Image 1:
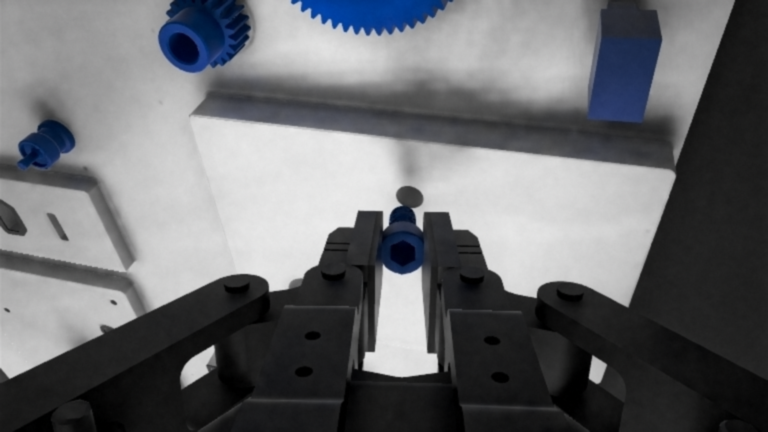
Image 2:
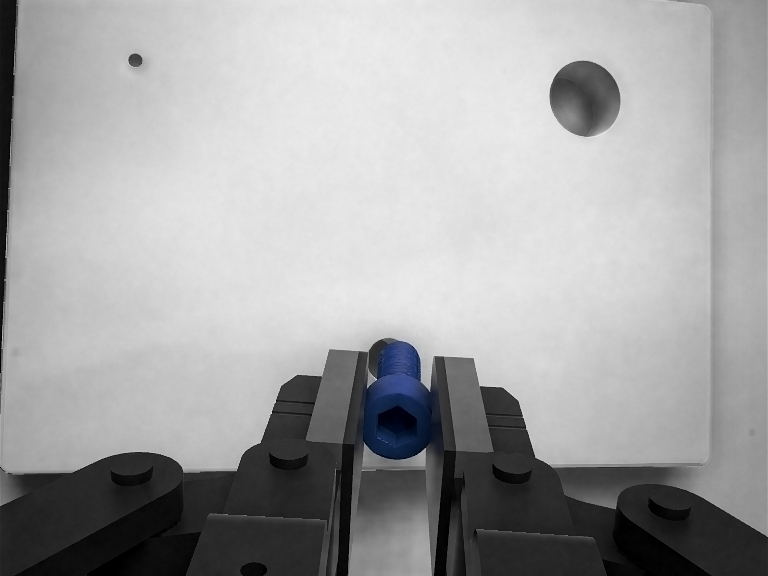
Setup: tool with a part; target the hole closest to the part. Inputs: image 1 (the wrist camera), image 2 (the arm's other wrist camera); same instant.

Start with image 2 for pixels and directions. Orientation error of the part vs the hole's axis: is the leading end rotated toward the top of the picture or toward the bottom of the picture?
up
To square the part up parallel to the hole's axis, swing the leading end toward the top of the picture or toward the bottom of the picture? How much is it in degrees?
down, 22°
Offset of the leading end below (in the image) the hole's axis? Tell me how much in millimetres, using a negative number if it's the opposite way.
-0.3
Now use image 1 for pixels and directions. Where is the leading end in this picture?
(402, 217)
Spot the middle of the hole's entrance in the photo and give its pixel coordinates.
(409, 197)
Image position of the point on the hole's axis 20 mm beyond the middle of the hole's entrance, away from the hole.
(394, 239)
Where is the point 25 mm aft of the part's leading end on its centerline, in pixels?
(402, 248)
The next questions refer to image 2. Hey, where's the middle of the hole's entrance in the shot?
(388, 360)
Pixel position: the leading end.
(399, 360)
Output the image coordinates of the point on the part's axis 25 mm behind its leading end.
(397, 418)
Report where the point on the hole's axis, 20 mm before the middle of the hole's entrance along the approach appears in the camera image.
(412, 364)
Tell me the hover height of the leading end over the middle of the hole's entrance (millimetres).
9.7 mm
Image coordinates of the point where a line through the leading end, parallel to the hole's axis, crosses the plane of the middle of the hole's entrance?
(388, 358)
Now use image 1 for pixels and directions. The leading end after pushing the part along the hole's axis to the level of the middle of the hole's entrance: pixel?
(409, 198)
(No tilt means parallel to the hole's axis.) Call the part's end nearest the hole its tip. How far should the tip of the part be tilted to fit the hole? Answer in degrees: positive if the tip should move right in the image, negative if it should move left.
+7°
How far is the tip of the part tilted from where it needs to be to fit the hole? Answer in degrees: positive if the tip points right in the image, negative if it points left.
-7°
